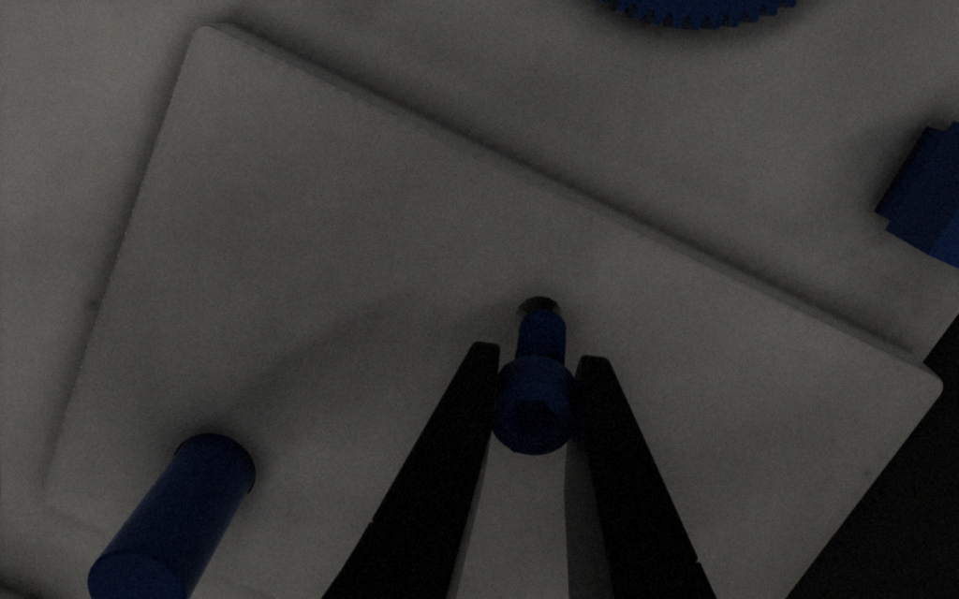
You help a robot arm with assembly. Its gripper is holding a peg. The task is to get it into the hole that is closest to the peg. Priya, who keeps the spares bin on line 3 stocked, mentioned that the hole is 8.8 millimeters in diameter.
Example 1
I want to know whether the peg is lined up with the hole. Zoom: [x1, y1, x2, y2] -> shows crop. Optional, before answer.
[430, 260, 610, 440]
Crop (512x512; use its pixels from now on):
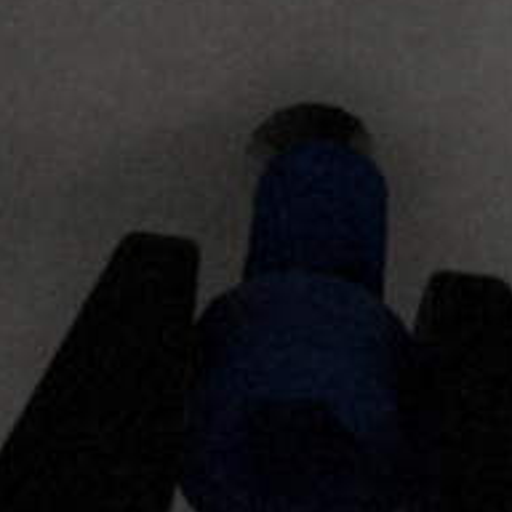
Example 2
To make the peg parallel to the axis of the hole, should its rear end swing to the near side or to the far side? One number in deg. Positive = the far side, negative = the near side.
-5
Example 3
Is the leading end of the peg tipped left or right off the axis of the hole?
Right
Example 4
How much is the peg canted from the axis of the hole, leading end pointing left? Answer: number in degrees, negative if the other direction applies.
-6
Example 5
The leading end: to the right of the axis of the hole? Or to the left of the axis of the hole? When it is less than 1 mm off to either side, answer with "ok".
ok
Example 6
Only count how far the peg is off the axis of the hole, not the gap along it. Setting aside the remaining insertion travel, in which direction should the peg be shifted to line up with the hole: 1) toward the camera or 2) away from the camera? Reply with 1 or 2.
2
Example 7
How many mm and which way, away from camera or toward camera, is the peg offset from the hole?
2 mm toward the camera.
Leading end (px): (321, 194)
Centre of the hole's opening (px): (311, 168)
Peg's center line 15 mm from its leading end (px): (308, 316)
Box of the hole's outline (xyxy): [243, 104, 379, 231]
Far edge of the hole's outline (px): (318, 231)
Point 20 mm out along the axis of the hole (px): (324, 295)
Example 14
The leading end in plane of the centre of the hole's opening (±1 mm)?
No
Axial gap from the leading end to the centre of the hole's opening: 9 mm
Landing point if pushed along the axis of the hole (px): (316, 143)
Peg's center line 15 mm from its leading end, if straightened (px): (332, 295)
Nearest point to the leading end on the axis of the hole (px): (317, 221)
